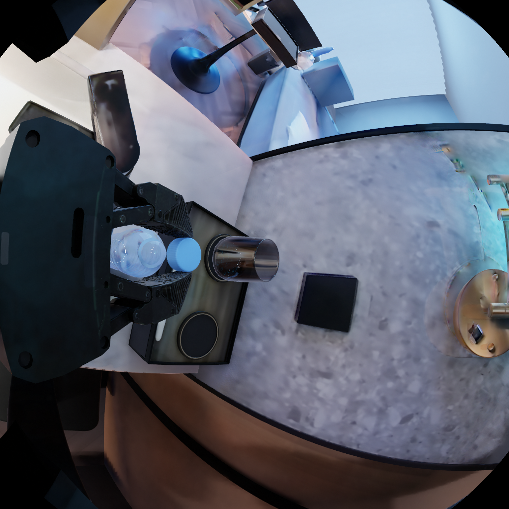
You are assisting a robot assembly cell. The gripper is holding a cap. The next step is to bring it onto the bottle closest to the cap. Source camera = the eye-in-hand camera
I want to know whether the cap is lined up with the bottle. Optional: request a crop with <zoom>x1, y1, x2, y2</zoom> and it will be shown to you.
<zoom>120, 210, 220, 310</zoom>
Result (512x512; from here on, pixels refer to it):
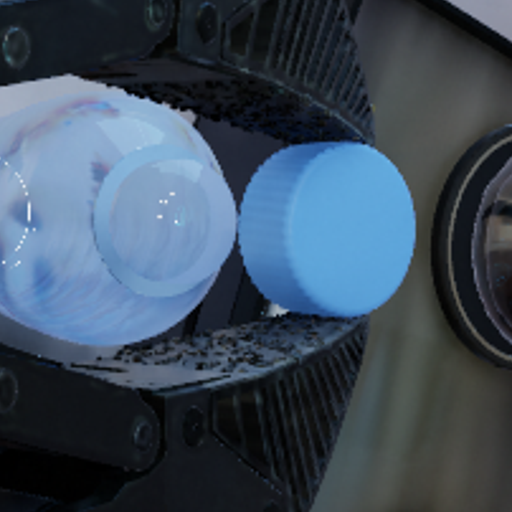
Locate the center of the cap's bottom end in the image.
(305, 228)
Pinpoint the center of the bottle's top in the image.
(183, 221)
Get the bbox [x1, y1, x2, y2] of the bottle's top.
[127, 158, 237, 284]
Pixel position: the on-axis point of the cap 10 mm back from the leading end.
(341, 229)
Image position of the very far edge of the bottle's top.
(237, 224)
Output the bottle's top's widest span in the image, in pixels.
126 px
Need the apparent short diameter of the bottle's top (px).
109 px
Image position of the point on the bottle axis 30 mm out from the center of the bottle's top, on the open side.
(254, 224)
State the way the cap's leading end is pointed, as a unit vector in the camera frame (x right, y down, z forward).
[-0.84, -0.01, 0.54]
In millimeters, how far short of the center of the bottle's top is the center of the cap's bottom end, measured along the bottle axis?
36.9 mm
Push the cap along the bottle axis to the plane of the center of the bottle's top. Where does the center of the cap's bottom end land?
(213, 224)
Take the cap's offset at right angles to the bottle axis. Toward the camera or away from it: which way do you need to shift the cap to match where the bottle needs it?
Toward
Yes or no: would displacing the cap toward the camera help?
Yes
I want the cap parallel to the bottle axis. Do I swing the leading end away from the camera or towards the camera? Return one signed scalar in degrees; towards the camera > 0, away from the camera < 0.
-6
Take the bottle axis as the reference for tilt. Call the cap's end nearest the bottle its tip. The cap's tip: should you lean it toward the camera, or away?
away
